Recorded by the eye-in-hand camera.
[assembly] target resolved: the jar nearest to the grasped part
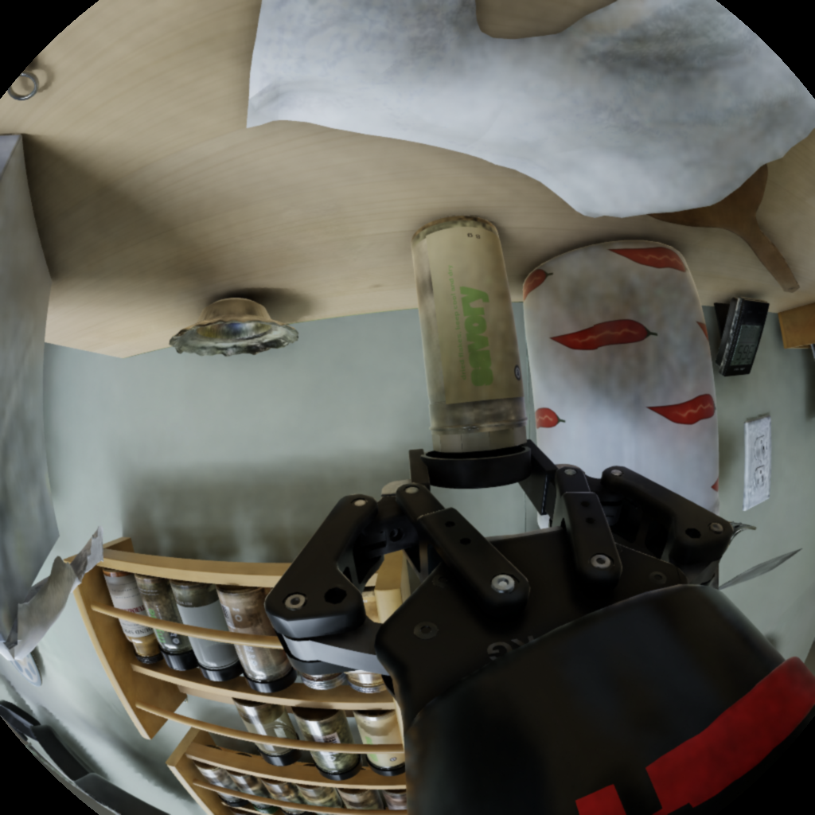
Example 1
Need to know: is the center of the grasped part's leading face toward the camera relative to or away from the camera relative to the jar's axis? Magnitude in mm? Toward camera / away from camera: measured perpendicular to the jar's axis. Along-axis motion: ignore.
Can't tell exactly from this view: somewhere between 14.0 mm toward and 4.0 mm away. A closer look or another angle would help.
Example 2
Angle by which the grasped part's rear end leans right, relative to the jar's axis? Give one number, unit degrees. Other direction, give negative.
-2
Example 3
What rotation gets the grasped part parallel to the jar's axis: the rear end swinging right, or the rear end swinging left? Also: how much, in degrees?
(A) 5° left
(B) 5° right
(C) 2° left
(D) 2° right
D
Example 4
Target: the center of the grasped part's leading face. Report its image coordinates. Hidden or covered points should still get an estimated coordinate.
[475, 451]
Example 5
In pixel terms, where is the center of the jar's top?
[480, 445]
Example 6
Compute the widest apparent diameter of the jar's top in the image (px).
93
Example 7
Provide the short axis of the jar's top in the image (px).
10
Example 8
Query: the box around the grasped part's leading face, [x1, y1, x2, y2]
[420, 444, 530, 459]
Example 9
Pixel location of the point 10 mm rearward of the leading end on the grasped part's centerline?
[476, 472]
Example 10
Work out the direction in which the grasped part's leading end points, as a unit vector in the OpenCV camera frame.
[-0.06, -1.00, 0.01]
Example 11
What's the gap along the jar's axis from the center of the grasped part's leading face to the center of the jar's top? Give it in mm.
2.0 mm
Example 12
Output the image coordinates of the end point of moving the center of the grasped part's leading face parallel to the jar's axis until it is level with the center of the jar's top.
[475, 446]
